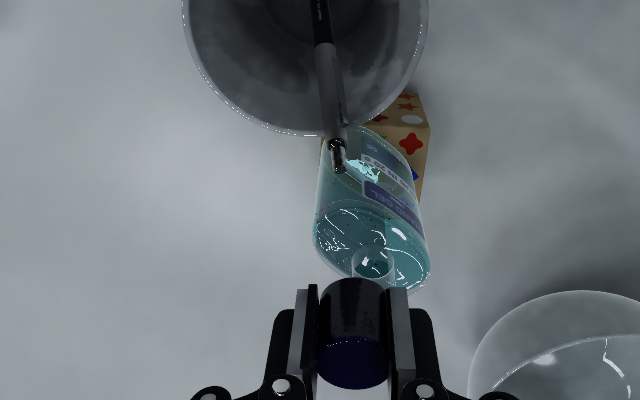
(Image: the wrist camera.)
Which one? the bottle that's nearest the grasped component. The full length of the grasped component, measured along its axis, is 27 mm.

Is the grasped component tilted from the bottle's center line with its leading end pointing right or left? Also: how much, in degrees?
Right, 0.7°

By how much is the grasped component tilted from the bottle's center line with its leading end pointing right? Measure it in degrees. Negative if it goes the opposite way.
+0.7

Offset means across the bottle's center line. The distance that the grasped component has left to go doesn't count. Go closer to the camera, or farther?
Closer.

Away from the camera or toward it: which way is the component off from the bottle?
away

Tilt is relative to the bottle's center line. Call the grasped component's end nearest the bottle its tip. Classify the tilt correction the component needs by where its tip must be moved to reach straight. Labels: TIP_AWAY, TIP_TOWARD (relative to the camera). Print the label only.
TIP_AWAY

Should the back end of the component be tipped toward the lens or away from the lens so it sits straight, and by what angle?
Toward the lens, 6.5°

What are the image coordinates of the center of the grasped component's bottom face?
(354, 302)

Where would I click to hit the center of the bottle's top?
(372, 261)

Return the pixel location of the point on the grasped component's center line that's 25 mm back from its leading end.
(354, 362)

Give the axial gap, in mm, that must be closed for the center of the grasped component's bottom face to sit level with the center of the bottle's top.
19 mm

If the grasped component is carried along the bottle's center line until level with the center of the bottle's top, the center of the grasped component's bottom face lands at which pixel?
(354, 269)
